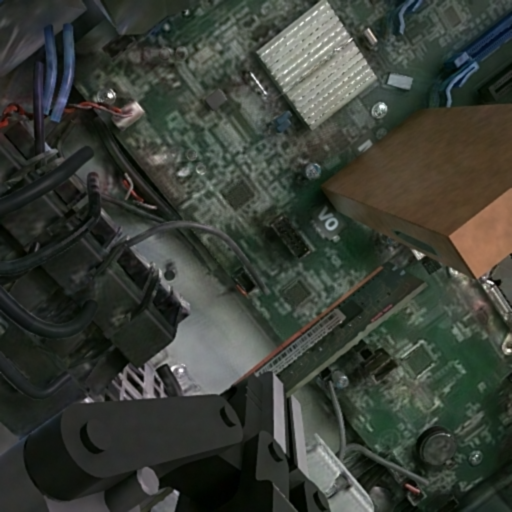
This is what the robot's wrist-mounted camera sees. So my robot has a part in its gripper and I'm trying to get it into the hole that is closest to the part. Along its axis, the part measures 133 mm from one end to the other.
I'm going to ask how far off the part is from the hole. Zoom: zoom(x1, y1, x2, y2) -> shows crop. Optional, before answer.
zoom(220, 160, 480, 420)
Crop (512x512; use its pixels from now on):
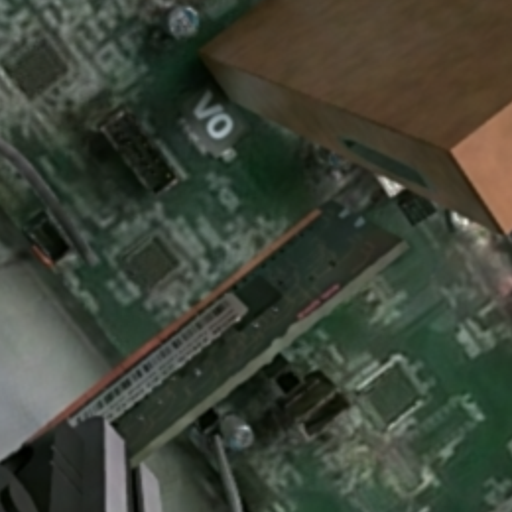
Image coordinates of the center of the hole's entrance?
[381, 160]
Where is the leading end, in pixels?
[366, 220]
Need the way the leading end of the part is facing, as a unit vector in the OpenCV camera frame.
[0.78, -0.63, -0.01]
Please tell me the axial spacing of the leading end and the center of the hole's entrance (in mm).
8.7
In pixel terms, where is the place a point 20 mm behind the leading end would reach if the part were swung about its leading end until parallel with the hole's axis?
[271, 294]
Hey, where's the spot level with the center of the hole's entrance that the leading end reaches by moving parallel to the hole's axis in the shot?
[407, 188]
